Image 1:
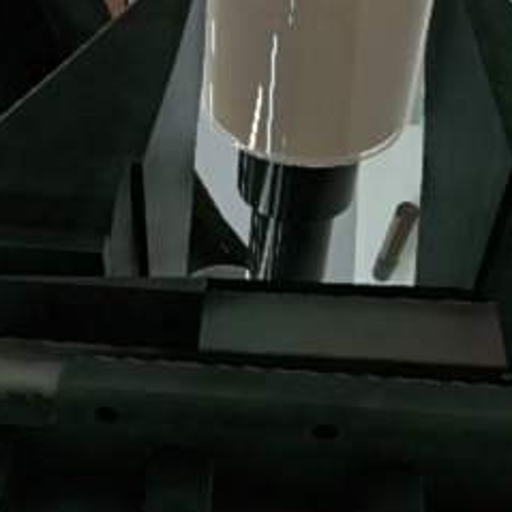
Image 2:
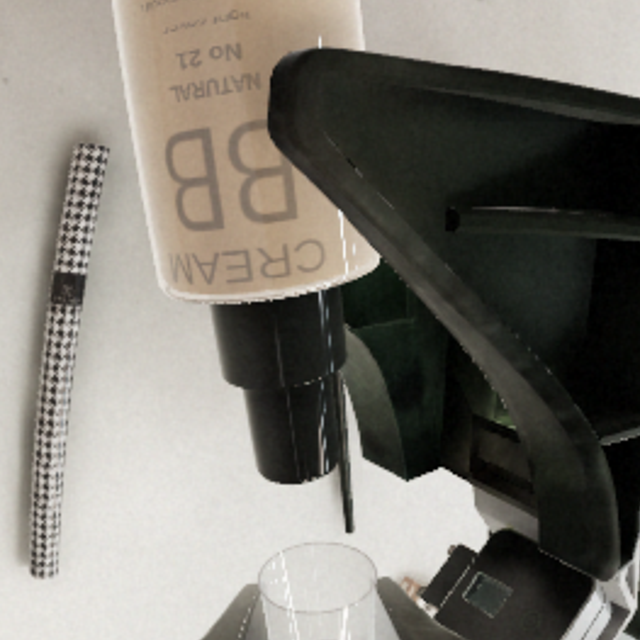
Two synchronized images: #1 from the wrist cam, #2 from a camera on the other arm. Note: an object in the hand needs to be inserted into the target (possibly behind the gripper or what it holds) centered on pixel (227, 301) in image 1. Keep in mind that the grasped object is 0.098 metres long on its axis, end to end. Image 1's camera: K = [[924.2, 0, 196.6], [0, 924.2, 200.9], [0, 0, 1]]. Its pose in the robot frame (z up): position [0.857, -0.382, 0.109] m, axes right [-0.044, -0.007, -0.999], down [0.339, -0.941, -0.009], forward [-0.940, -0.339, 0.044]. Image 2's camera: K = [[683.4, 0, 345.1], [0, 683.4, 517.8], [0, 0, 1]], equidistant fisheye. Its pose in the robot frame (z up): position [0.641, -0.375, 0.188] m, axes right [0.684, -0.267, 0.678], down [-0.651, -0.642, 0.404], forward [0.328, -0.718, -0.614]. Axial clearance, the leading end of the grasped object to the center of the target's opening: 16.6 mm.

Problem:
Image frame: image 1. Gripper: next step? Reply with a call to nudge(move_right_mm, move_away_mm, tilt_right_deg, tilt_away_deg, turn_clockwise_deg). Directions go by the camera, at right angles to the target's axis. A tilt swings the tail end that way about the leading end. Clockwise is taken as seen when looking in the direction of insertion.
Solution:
nudge(-11.9, 5.5, 1, -4, 0)
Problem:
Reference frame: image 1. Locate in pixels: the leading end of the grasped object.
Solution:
[286, 271]
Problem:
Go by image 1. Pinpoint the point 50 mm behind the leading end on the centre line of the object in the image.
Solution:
[310, 50]
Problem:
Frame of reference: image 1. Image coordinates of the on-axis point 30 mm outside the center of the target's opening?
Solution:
[234, 198]
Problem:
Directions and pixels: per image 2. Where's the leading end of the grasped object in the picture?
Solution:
[298, 465]
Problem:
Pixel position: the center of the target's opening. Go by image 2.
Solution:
[317, 574]
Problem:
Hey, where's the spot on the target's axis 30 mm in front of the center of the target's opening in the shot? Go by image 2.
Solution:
[305, 427]
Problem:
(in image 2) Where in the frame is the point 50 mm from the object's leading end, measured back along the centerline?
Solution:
[261, 201]
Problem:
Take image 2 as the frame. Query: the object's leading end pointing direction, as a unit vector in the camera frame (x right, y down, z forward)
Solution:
[0.09, 0.82, 0.57]
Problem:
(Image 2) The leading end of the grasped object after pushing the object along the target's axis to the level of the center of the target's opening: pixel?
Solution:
[304, 537]
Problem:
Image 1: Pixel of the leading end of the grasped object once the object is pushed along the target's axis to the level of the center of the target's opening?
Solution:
[279, 325]
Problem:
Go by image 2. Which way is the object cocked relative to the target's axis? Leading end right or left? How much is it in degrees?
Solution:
right, 3°
